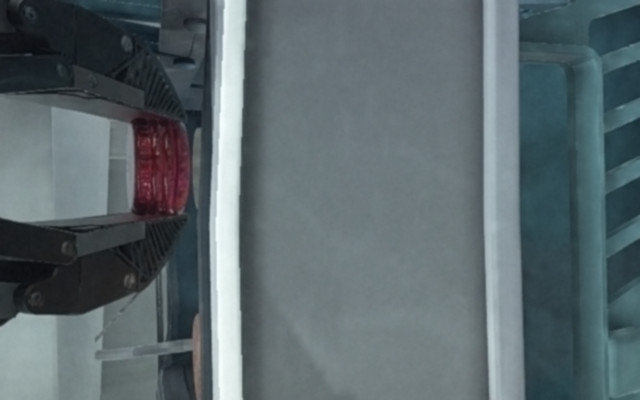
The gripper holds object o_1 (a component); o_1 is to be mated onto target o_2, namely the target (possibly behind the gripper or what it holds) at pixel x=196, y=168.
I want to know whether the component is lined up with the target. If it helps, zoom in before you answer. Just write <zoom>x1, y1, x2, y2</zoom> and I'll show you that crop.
<zoom>110, 100, 250, 240</zoom>
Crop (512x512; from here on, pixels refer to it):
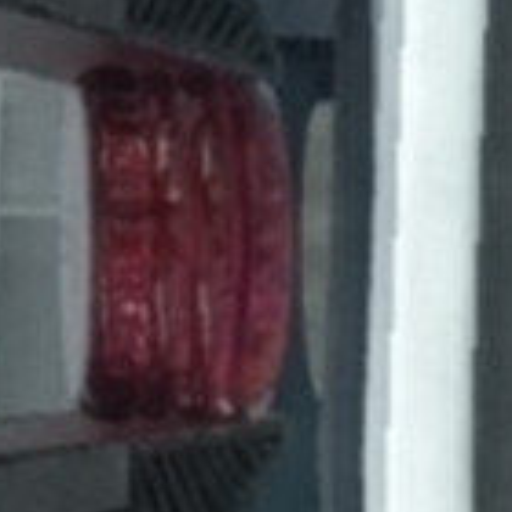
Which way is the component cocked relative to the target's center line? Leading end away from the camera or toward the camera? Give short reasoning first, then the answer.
If it were straight, the component would be seen about 85° from end-on
It's seen about 78° from end-on
Its back end leans 85 - 78 = 7° toward the camera, so its leading end points away from the camera
=> Away
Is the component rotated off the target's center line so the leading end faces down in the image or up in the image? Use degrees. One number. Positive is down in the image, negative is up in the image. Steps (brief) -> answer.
Leading end at [259, 249]
10 mm back along its center line: [164, 247]
If it were straight, that would be at [163, 248]
The difference has a component of 1.6 px up in the image
At about 9.27 px/mm, that's 1.6 / 9.27 = 0.2 mm
Its back end leans asin(0.2 / 10) = 1° that way, so its leading end points down in the image
=> 1
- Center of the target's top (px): [316, 251]
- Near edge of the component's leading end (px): [300, 250]
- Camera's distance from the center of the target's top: 18.9 cm
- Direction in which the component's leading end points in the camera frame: [0.87, -0.01, 0.49]
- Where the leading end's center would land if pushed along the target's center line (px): [317, 250]
